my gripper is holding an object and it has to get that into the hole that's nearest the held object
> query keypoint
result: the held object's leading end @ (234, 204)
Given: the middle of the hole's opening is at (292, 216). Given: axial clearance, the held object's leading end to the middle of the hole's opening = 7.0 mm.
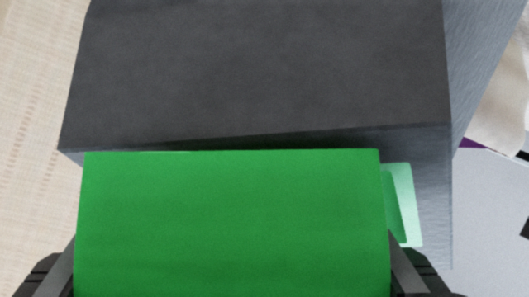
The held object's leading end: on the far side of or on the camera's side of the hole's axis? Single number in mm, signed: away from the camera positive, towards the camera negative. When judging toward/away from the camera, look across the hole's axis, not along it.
-28

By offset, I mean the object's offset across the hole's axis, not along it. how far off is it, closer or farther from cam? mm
closer, 28 mm

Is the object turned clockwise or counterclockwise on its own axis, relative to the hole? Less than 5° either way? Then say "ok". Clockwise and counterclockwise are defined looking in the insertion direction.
clockwise

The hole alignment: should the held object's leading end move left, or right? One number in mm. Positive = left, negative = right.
-16

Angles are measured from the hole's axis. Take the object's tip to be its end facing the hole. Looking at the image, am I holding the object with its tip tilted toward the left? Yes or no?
Yes

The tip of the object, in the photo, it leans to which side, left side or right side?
left

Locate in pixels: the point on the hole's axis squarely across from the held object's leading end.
(291, 238)

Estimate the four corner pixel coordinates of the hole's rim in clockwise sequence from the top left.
(149, 183), (391, 170), (408, 243), (226, 247)

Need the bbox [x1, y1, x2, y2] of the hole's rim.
[149, 170, 408, 247]

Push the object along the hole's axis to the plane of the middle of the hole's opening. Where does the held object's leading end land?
(235, 179)

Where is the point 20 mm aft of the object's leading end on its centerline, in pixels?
(234, 281)

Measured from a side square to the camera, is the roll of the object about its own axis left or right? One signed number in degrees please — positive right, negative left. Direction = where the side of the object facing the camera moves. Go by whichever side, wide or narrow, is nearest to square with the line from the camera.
-1

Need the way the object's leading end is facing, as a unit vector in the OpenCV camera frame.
[-0.03, -0.89, 0.45]

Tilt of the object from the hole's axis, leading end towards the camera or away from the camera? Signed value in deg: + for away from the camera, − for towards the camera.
3

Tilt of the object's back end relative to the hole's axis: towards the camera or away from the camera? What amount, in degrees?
towards, 3°

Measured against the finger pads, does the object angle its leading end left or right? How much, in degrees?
0°
